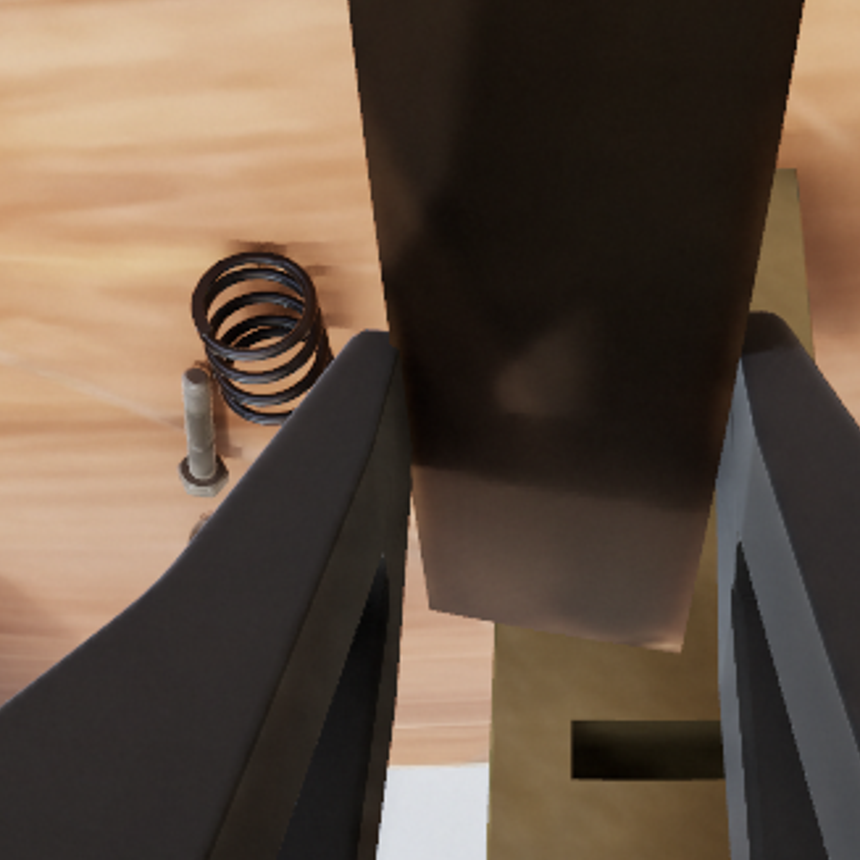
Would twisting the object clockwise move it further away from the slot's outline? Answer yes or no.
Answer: Yes

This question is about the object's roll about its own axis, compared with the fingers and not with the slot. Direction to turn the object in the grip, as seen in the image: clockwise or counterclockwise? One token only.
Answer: counterclockwise

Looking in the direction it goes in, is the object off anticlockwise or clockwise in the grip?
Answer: clockwise

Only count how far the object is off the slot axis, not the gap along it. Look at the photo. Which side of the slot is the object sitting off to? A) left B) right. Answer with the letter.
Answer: A

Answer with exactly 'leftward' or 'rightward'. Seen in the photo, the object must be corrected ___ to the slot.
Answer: rightward
